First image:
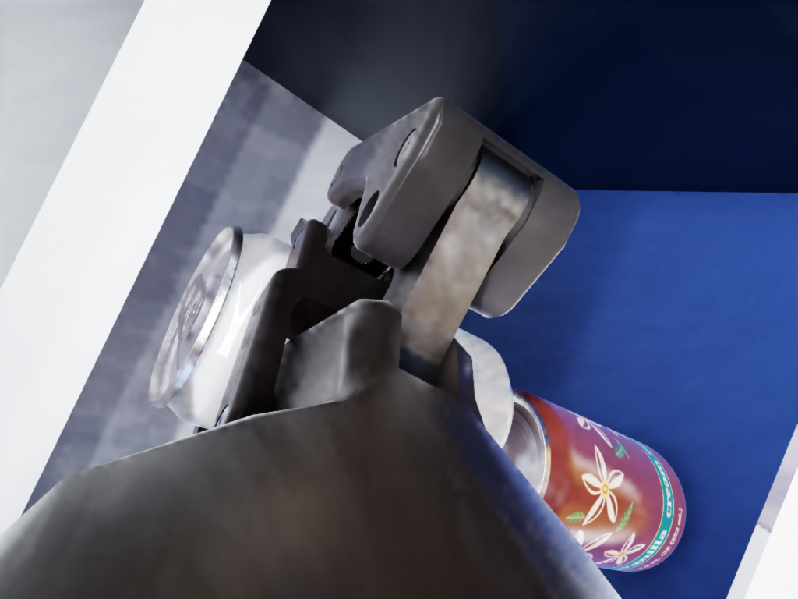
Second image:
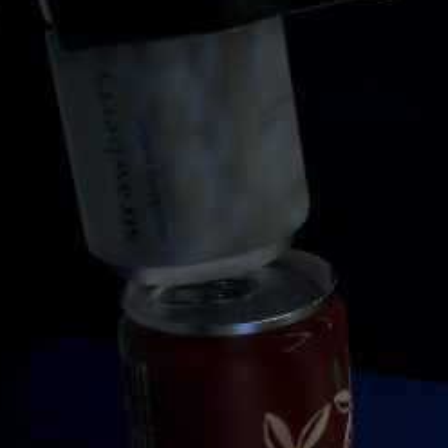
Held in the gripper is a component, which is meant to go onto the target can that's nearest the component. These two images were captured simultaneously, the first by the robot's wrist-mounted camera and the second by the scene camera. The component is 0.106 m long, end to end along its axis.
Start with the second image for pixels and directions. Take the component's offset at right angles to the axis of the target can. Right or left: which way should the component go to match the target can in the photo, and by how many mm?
Right, 5.9 mm

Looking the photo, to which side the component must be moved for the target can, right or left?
Right

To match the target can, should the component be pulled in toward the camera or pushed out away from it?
Pulled in

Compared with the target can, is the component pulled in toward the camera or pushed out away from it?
Pushed out

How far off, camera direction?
15.0 mm too far from the camera.

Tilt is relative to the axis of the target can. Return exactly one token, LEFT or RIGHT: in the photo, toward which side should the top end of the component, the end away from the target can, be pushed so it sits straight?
RIGHT

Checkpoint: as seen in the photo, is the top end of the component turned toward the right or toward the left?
left

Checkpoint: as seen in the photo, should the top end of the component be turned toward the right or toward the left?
right

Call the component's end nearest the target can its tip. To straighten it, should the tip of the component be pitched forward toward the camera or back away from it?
The tip should be pitched back away from the camera.

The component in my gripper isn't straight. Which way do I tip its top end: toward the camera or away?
Toward the camera.

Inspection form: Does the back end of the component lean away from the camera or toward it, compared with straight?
The back end leans 2.5° away from the camera.
